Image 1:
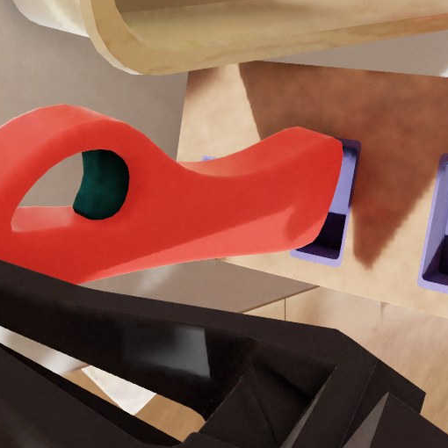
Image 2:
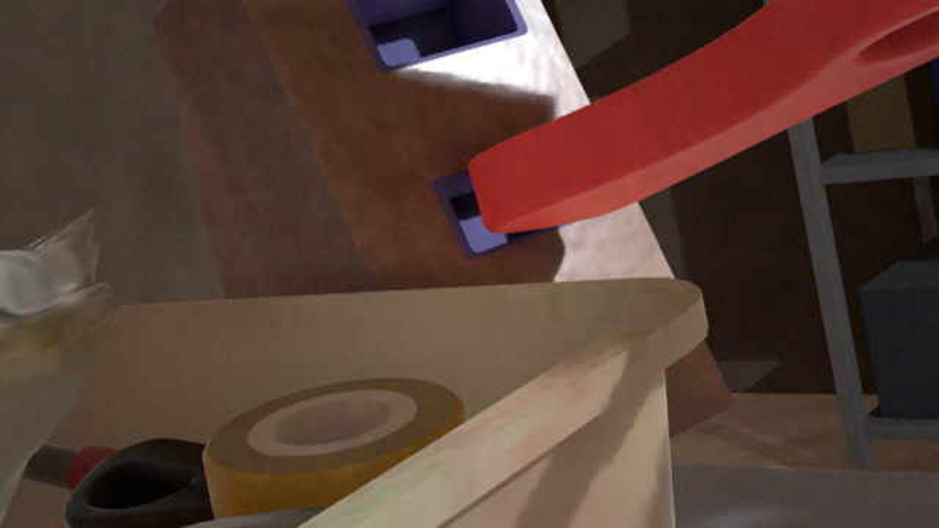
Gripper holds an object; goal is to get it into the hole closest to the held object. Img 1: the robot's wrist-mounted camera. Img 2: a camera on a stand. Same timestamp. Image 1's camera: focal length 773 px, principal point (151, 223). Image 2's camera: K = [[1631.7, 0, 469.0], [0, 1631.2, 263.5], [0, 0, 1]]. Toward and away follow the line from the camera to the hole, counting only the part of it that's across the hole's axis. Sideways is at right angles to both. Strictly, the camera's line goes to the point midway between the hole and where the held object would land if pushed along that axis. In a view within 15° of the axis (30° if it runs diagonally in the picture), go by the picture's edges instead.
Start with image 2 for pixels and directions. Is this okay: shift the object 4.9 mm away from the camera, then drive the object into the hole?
No. Tilt the object's rear end 5° up in the image, pivoting on its leading end. Turn it 8° counterclockwise, as seen from its rear end. Then make that move, and slide it straight in.
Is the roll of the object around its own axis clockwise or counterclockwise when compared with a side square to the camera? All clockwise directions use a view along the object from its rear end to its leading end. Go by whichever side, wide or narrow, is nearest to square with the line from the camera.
clockwise
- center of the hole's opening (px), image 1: (324, 200)
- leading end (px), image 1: (315, 185)
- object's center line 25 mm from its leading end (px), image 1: (276, 188)
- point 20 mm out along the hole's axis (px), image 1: (299, 202)
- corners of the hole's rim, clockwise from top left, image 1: (310, 141), (357, 148), (338, 260), (292, 250)
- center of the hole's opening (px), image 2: (524, 194)
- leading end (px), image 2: (525, 196)
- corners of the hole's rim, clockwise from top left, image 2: (440, 182), (572, 139), (604, 206), (474, 254)
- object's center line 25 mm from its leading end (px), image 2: (599, 157)
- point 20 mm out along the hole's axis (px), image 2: (576, 158)
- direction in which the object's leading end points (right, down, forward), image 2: [-0.54, 0.26, 0.80]
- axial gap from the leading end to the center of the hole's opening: 6.0 mm
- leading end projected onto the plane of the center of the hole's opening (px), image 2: (510, 206)
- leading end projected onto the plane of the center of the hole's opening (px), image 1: (322, 185)
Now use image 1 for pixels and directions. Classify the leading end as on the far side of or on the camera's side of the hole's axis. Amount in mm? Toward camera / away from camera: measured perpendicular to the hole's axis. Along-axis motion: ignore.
0.2 mm to the far side
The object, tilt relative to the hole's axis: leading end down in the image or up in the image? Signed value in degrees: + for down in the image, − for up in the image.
-1
